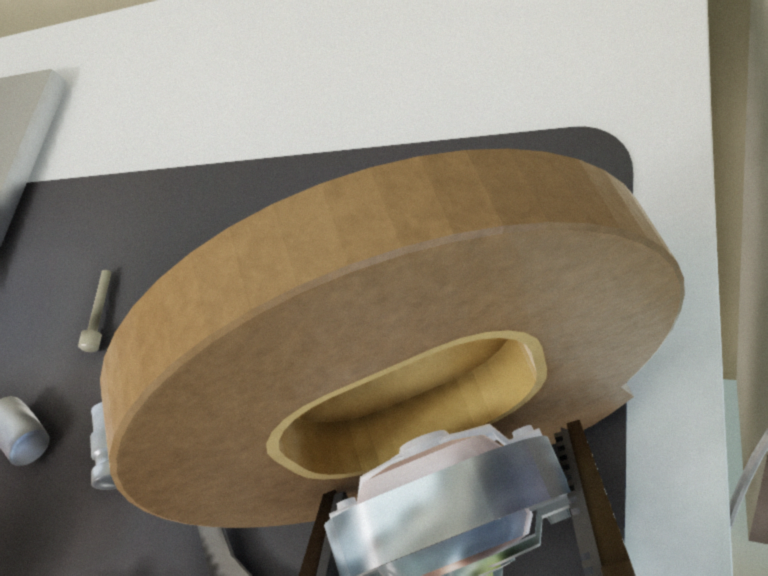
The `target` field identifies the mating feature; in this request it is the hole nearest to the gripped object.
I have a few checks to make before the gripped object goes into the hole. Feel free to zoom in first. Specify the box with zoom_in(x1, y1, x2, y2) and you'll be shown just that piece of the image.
zoom_in(230, 126, 680, 576)
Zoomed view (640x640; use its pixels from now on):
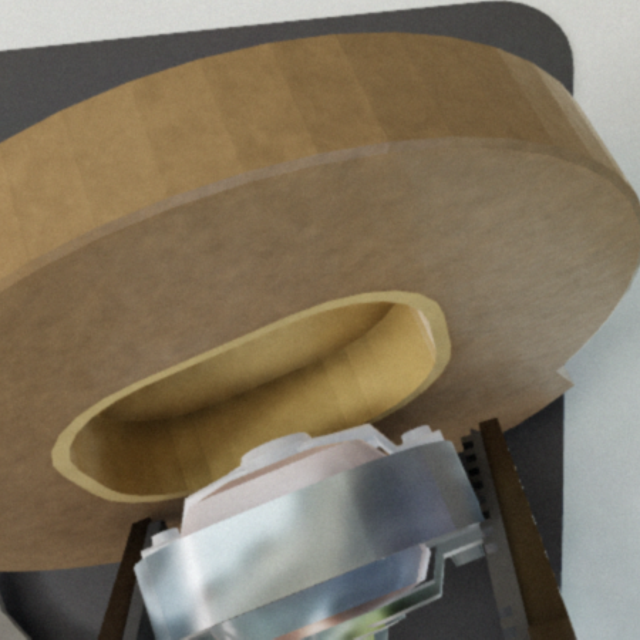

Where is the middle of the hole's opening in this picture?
(260, 409)

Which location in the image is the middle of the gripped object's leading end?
(274, 446)

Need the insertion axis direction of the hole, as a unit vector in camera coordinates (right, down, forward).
[-0.30, -0.80, 0.52]

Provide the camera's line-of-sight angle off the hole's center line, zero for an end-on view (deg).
69°

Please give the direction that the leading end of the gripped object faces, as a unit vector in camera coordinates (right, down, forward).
[-0.34, -0.87, 0.36]

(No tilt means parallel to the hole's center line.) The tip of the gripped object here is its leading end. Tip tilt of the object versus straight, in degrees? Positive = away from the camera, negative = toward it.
-10°

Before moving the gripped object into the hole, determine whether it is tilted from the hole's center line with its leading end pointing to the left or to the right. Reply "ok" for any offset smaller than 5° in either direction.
ok

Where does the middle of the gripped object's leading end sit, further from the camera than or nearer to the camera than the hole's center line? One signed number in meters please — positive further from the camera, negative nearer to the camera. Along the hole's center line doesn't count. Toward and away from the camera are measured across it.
+0.0156

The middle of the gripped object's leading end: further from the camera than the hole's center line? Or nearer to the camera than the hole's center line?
Further
